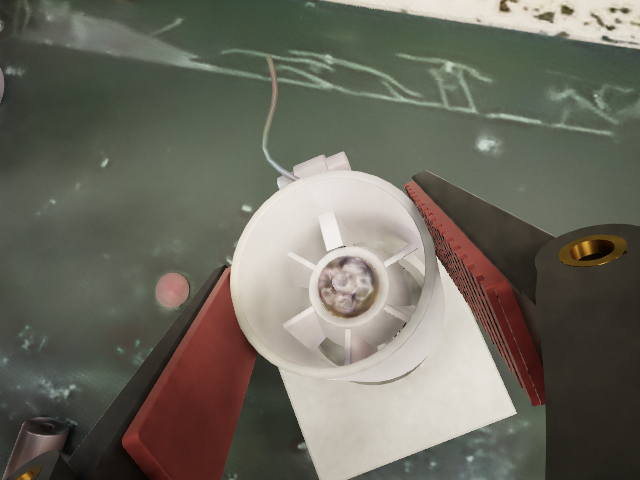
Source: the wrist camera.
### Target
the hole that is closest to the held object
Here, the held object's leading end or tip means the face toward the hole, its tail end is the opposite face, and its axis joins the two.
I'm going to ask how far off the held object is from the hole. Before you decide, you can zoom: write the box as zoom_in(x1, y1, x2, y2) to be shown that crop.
zoom_in(210, 140, 540, 470)
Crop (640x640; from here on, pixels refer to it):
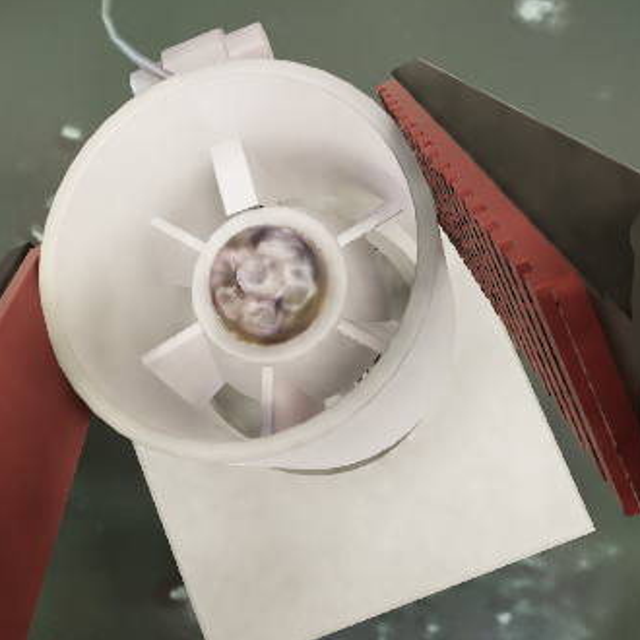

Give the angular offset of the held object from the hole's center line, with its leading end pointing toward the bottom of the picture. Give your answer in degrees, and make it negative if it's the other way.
+12.2

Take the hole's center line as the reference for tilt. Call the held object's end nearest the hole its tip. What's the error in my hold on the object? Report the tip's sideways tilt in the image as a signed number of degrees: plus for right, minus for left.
14.0°

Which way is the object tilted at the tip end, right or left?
Right

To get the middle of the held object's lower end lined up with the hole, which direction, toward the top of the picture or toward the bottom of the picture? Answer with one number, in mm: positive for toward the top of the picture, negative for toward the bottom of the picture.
-5

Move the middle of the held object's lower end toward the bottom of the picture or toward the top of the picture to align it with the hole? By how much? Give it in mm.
Down, 5 mm
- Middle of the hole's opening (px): (311, 341)
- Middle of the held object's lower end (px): (308, 319)
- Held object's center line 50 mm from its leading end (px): (233, 253)
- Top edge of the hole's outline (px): (309, 211)
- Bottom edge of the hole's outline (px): (312, 476)
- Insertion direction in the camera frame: [0.08, 0.12, 0.99]
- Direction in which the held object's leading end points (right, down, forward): [0.32, 0.32, 0.89]

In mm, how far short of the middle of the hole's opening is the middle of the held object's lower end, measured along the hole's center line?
Can't tell exactly when looking along the axis: probably 11 to 30 mm. A look from the side would settle it.
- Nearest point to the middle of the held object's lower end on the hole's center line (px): (315, 347)
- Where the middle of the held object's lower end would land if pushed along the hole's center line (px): (304, 316)
